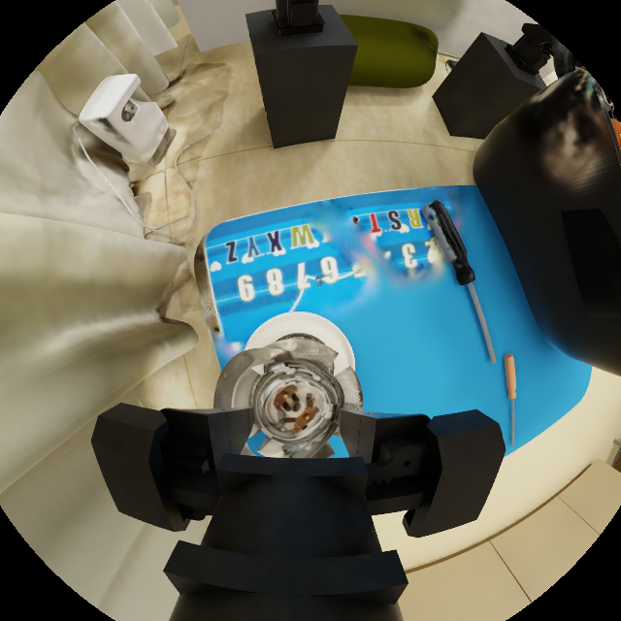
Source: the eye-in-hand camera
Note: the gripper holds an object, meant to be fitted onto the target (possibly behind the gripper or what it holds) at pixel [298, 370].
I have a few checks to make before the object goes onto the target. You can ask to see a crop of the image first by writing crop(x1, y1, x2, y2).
crop(180, 220, 430, 470)
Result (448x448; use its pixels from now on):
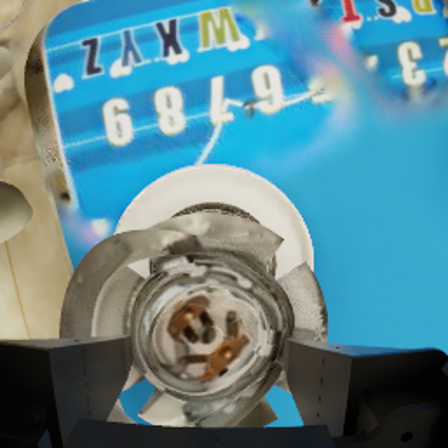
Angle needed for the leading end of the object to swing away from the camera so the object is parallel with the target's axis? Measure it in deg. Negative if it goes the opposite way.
-13
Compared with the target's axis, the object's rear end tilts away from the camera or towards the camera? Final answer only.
towards
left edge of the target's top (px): [108, 262]
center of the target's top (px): [211, 269]
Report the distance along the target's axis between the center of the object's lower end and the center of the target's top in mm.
Can't tell exactly at this size: probably 42 to 66 mm. A closer look would settle it.
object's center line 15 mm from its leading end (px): [207, 341]
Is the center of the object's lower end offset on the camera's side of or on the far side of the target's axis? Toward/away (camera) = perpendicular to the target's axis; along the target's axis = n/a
far side
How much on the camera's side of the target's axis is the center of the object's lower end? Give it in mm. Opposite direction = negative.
-9.8
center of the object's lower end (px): [208, 331]
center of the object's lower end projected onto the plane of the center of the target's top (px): [210, 286]
